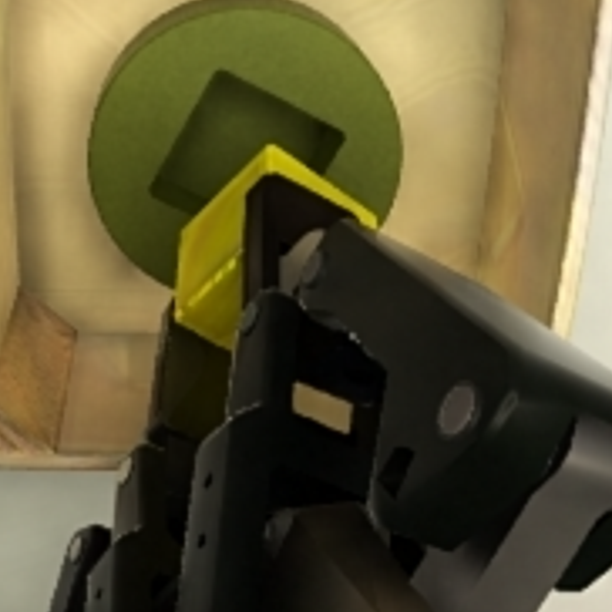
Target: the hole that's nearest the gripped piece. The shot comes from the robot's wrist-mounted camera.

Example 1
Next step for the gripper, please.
Swing the gripped piece's back end 7.0° right and 13.3° toward the camera, pivoting on its leading end. Turn it 10.0° counterclockwise, as seen from its back end. Move the gripped piece 3.8 mm left and 6.4 mm toward the camera. Then guide it straight in.
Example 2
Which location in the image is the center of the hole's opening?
(246, 163)
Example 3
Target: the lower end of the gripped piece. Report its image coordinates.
(278, 224)
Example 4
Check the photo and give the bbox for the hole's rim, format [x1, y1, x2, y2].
[145, 65, 348, 256]
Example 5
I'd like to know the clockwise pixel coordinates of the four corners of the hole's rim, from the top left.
(218, 65), (348, 134), (273, 256), (145, 193)
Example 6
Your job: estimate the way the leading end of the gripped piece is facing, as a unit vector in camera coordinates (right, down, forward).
[-0.01, -0.58, 0.82]
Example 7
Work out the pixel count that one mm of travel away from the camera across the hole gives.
4.1
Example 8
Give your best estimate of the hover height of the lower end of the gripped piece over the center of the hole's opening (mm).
23.3
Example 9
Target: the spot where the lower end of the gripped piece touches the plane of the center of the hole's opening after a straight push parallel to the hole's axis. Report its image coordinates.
(268, 185)
